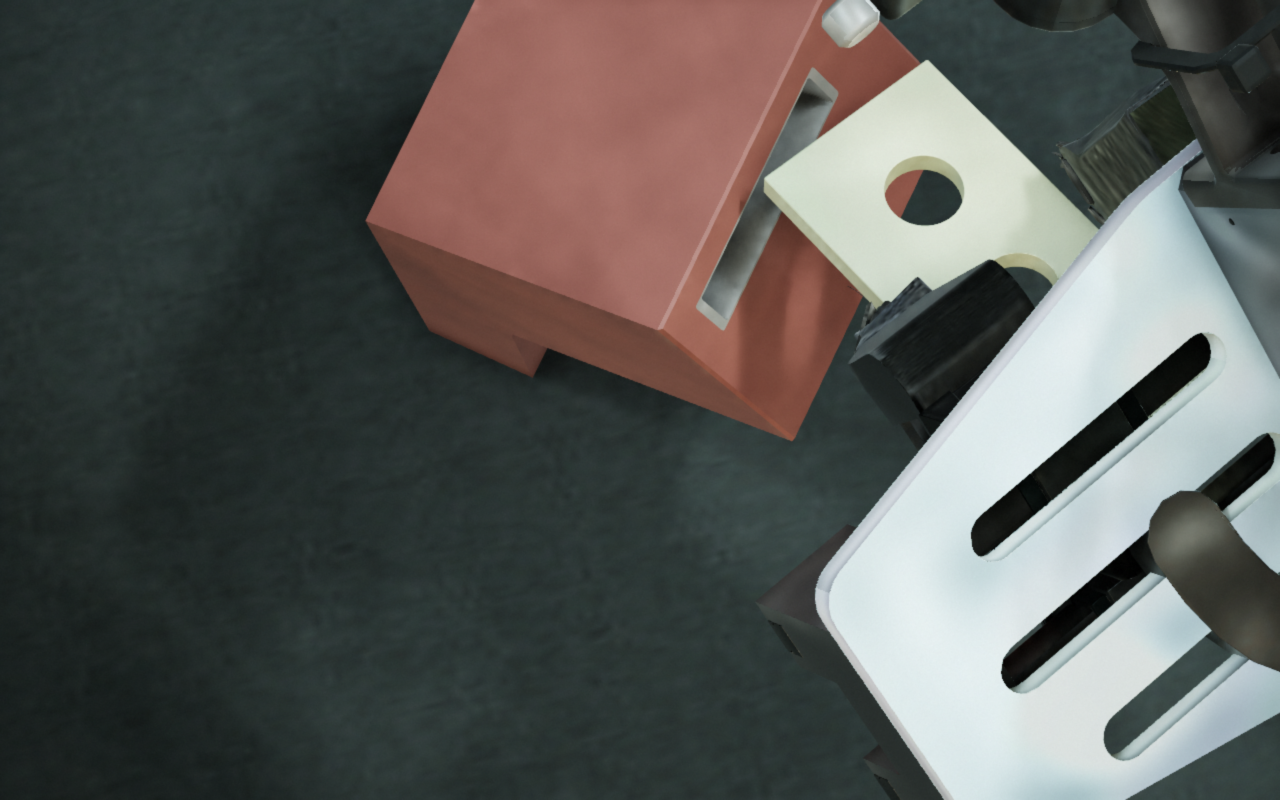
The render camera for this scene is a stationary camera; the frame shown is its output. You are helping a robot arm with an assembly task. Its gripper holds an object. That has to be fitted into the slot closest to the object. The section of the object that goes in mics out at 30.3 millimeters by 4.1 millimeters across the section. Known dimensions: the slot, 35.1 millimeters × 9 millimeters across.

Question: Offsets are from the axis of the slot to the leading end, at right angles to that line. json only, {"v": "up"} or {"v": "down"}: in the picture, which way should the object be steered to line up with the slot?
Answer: {"v": "down"}
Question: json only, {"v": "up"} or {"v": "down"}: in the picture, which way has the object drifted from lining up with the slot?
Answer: {"v": "up"}
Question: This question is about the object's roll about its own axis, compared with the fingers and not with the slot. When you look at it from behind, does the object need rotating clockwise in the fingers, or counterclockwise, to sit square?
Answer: counterclockwise
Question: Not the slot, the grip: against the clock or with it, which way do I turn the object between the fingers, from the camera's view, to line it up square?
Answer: against
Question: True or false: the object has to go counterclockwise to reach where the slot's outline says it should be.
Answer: True.
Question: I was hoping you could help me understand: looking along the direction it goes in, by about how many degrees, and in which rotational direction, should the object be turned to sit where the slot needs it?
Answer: 20° counterclockwise
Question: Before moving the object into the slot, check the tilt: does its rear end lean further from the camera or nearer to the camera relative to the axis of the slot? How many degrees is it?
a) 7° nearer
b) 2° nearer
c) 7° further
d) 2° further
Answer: c
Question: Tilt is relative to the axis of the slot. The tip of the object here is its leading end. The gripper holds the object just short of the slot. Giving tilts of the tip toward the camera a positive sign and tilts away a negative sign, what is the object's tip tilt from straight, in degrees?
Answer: +7°
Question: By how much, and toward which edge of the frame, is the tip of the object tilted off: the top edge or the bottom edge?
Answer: 25° toward the top edge
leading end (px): (845,124)
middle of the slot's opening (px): (767,199)
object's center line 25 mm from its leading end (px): (963,245)
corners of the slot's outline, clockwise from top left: (808,76), (833,101), (727,321), (701,298)
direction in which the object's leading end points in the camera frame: [-0.64, -0.69, 0.35]
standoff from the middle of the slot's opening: 8.5 mm
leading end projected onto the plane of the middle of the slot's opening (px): (795,107)
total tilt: 26°
